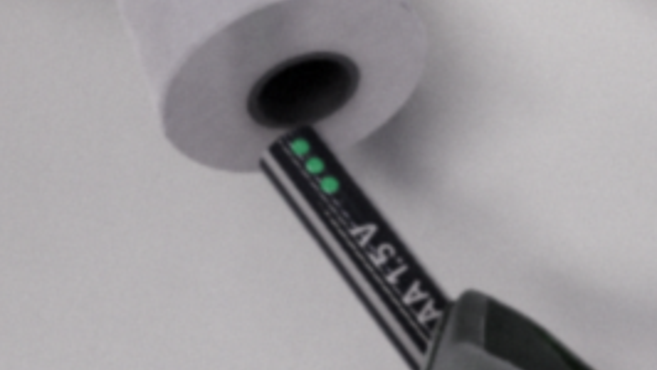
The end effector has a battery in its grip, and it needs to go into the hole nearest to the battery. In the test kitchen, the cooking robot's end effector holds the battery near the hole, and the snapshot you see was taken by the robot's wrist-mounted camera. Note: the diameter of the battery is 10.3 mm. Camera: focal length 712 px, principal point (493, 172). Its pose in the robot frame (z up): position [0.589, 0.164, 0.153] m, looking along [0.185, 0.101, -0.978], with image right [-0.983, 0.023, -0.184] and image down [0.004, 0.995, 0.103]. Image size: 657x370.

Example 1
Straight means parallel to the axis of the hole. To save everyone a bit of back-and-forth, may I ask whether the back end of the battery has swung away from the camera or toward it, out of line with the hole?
Away

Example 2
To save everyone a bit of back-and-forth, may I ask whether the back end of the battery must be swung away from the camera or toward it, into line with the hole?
Toward

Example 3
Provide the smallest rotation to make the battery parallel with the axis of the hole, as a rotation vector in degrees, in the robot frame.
[9, 10, -6]

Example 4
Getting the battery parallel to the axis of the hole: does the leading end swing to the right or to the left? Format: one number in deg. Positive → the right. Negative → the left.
12

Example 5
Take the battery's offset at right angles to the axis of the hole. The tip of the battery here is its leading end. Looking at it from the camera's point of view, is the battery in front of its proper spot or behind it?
behind

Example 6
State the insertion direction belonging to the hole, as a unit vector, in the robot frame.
[0.52, -0.76, -0.39]

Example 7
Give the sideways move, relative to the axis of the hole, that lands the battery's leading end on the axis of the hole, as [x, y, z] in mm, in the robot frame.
[-5.1, -3.4, -0.1]
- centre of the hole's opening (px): (305, 92)
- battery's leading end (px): (287, 146)
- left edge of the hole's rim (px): (259, 111)
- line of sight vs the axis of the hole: 54 degrees
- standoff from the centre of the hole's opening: 5.8 mm
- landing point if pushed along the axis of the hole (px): (274, 116)
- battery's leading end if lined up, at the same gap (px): (319, 122)
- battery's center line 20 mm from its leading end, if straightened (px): (338, 261)
